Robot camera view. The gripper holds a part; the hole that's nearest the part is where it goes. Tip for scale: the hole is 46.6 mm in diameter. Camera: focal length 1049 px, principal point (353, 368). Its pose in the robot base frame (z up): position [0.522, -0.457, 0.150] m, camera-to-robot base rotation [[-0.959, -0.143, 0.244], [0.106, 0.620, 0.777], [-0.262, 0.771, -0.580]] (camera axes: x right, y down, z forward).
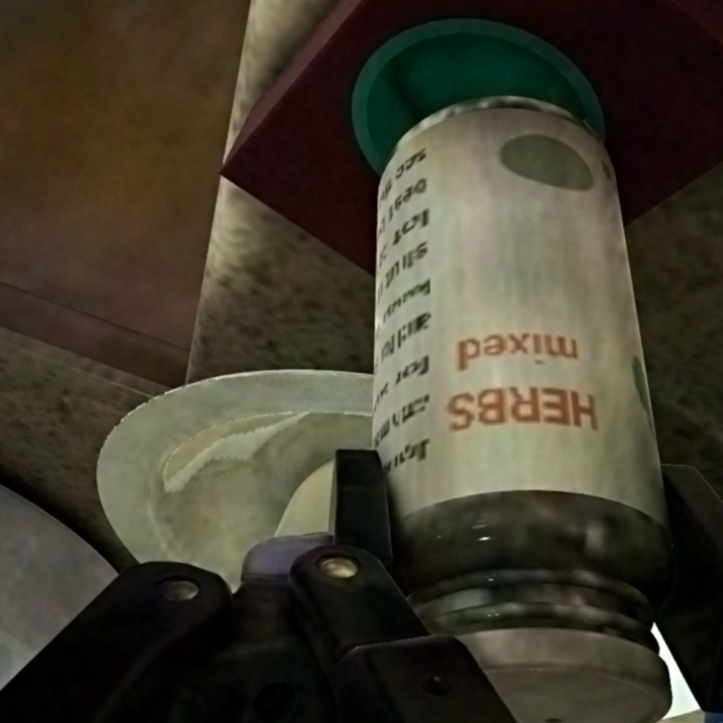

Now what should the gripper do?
Swing the part's rear end 14° to the left, pivoting on its leading end. Shift the part 6.4 mm to the left and 1.6 mm further from the camera. Then push it straight in.
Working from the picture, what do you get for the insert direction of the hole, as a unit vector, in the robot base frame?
[0.00, 0.00, -1.00]
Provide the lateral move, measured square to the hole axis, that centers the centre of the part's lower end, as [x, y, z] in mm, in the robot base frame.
[6.5, 0.1, 0.0]
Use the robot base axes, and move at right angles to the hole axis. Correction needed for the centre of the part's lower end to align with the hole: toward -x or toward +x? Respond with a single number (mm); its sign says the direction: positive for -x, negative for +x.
-6.5
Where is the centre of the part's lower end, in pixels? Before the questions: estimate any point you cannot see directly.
(494, 176)
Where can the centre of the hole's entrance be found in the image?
(474, 131)
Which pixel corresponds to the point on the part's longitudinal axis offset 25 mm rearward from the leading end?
(500, 273)
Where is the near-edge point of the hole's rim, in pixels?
(500, 37)
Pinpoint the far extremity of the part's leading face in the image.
(471, 248)
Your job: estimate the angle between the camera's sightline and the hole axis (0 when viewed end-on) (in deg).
40
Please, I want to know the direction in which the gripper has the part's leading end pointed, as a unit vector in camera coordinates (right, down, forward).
[0.03, -0.82, 0.57]
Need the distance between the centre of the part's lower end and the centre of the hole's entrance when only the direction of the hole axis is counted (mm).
13.4
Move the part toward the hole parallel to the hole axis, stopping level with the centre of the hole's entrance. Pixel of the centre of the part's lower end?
(506, 133)
